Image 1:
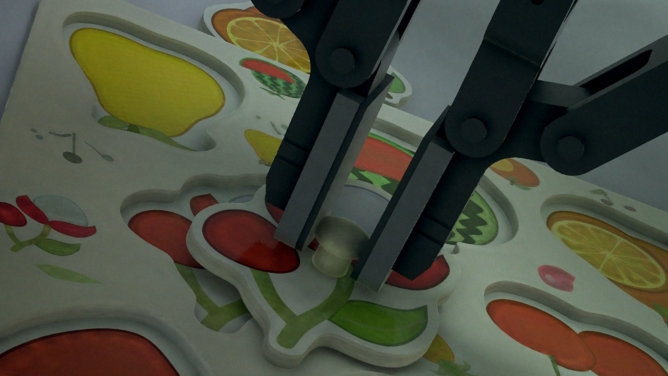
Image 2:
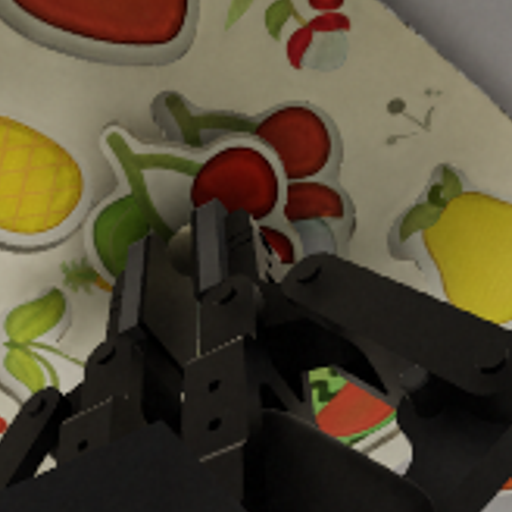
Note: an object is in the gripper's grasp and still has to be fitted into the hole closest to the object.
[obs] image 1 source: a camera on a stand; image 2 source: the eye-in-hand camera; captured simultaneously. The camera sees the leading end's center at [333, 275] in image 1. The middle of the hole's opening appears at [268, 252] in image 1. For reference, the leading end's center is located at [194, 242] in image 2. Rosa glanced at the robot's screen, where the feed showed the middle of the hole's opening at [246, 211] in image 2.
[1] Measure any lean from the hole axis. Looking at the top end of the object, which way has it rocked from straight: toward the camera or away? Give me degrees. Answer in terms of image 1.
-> Toward the camera, 4°

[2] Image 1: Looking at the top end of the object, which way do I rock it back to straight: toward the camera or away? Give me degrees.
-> Away from the camera, 4°

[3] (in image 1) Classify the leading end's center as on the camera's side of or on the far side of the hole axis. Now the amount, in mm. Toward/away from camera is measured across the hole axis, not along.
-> Camera's side, 2.9 mm

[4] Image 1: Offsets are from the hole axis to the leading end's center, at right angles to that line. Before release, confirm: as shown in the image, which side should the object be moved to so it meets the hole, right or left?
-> Left

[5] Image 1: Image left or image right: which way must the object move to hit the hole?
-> Image left

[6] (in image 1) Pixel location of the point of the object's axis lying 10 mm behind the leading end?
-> [350, 239]

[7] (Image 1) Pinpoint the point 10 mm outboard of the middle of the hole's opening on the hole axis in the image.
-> [285, 216]

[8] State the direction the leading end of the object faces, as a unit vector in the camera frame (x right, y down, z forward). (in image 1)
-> [-0.38, 0.79, 0.49]

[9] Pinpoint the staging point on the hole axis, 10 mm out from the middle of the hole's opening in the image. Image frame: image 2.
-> [249, 233]

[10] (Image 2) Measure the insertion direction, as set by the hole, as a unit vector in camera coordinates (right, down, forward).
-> [-0.04, -0.60, 0.80]

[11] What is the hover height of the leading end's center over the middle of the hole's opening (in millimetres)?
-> 3.6 mm

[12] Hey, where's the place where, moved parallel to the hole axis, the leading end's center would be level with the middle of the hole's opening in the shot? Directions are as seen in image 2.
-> [194, 234]

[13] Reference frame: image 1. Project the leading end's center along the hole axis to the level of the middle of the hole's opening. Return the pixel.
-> [326, 288]

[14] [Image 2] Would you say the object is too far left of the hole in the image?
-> Yes

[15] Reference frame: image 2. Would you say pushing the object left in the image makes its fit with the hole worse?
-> Yes
